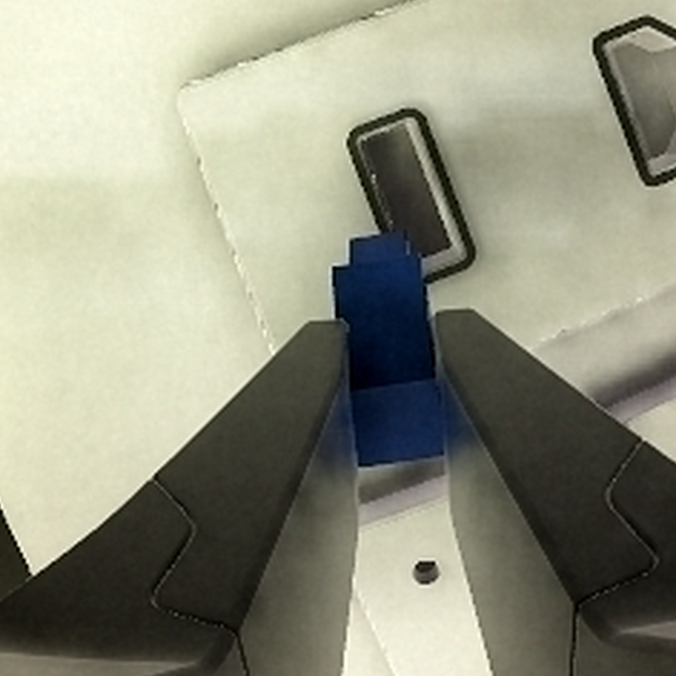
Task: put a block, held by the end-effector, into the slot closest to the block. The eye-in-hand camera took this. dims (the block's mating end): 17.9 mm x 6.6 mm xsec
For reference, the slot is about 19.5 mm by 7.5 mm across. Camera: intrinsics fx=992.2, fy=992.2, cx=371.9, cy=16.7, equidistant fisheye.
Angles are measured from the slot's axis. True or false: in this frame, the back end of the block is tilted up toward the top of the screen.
False
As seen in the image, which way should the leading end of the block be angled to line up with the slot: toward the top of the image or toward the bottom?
bottom
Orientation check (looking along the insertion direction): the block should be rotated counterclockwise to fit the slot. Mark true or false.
True
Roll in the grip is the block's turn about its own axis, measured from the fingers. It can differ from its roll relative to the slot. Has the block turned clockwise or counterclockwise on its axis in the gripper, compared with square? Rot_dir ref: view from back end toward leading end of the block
Counterclockwise
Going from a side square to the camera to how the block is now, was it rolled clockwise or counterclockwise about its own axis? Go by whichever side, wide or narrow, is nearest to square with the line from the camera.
Counterclockwise
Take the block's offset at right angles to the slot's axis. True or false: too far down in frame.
True
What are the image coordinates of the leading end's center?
(390, 300)
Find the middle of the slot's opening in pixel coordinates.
(411, 198)
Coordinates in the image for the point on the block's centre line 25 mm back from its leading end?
(396, 420)
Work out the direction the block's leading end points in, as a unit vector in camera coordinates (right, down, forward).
[-0.01, -0.21, 0.98]
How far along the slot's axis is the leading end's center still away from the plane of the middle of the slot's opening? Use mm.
Hard to tell from nearly end-on: probably 5 to 19 mm. A look from the side would help.
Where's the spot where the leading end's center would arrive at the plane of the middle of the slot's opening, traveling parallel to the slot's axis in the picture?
(384, 285)
